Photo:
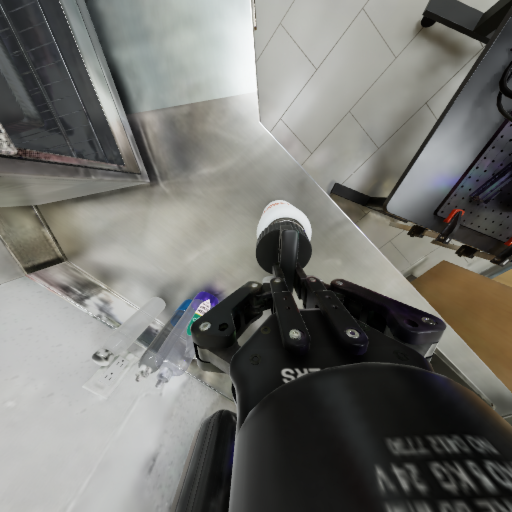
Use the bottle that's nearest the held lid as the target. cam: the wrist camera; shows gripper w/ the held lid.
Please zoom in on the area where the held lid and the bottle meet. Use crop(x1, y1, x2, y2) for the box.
crop(230, 190, 330, 290)
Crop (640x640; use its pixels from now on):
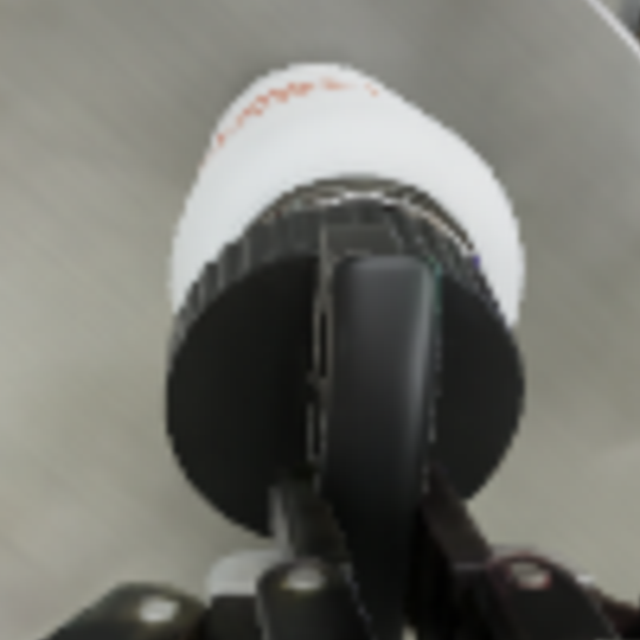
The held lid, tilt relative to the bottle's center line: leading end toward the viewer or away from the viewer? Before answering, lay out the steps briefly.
If it were straight, the held lid would be seen about 19° from end-on
It's seen about 29° from end-on
Its back end leans 29 - 19 = 10° away from the viewer, so its leading end points toward the viewer
Answer: toward
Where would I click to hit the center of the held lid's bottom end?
[332, 360]
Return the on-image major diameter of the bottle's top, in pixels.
267
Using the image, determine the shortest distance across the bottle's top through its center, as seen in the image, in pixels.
247
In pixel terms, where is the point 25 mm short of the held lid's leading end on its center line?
[344, 425]
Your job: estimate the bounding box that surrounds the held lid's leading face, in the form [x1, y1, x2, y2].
[168, 202, 502, 494]
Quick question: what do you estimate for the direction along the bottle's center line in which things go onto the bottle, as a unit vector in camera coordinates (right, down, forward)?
[0.09, -0.37, 0.92]
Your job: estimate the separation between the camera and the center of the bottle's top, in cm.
23.7 cm
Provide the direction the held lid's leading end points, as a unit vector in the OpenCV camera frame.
[0.05, -0.53, 0.85]
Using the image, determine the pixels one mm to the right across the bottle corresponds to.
4.5
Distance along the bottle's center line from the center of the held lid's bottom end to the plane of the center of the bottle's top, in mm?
Can't tell exactly from this far: probably 15 to 40 mm. A closer look would settle it.
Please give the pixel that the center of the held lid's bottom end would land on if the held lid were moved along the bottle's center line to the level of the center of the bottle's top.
[326, 330]
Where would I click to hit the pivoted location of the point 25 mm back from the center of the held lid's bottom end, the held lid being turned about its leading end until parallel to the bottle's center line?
[340, 403]
